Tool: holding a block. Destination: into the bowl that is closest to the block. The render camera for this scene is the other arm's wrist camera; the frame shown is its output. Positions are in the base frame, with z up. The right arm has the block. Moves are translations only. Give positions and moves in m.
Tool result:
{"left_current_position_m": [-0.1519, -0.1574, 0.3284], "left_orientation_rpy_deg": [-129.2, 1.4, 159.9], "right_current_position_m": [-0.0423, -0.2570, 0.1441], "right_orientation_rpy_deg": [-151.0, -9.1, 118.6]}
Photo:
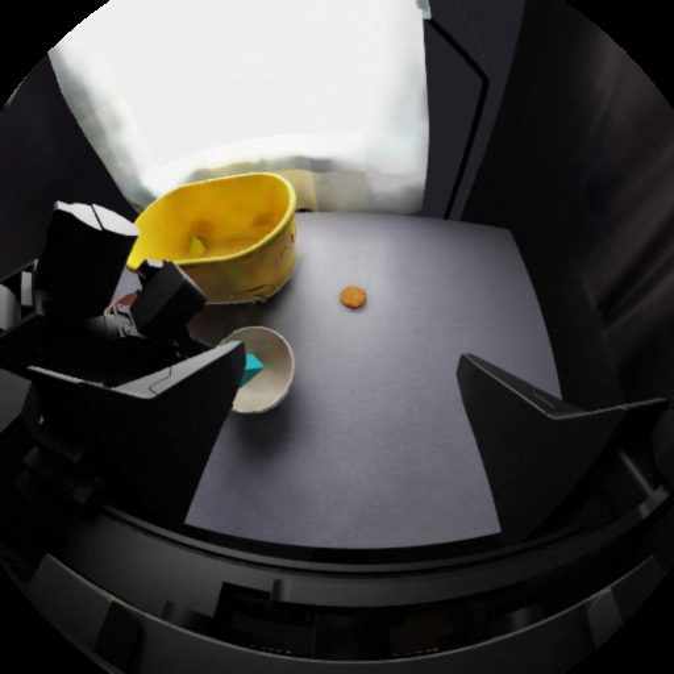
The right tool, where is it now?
[-0.0423, -0.2570, 0.1441]
